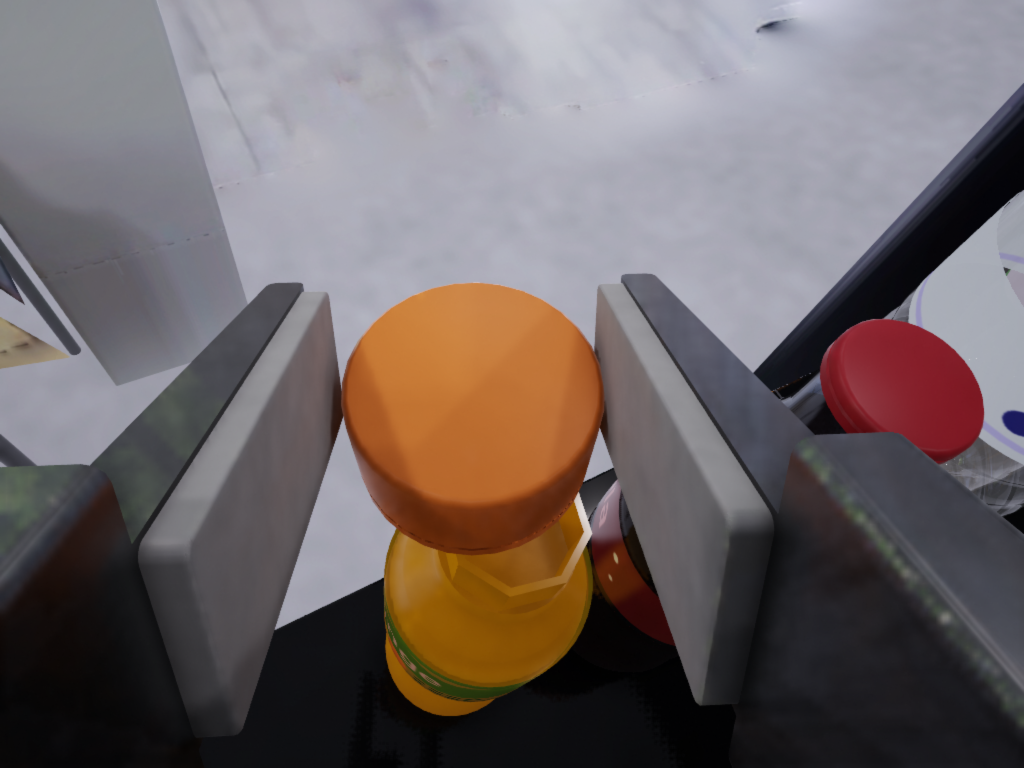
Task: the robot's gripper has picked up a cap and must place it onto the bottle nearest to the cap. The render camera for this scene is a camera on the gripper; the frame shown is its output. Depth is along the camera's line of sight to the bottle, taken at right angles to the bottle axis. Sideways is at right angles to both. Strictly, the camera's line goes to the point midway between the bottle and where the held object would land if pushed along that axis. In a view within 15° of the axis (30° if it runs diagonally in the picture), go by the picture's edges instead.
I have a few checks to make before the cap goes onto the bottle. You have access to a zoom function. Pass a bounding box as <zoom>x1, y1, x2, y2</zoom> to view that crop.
<zoom>280, 170, 780, 670</zoom>
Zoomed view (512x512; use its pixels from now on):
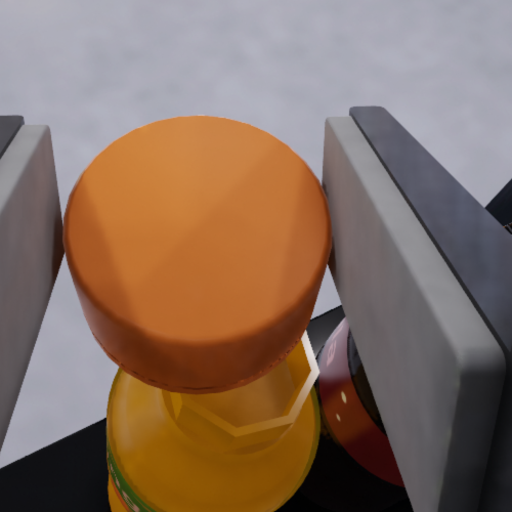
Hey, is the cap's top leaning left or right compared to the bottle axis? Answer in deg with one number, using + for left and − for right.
7
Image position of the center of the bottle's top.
(245, 359)
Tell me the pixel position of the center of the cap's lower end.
(199, 280)
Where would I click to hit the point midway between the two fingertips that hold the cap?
(191, 184)
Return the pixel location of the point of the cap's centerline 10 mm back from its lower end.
(199, 246)
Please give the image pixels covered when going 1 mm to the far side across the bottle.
5.4
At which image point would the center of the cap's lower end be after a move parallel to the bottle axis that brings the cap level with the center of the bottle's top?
(180, 348)
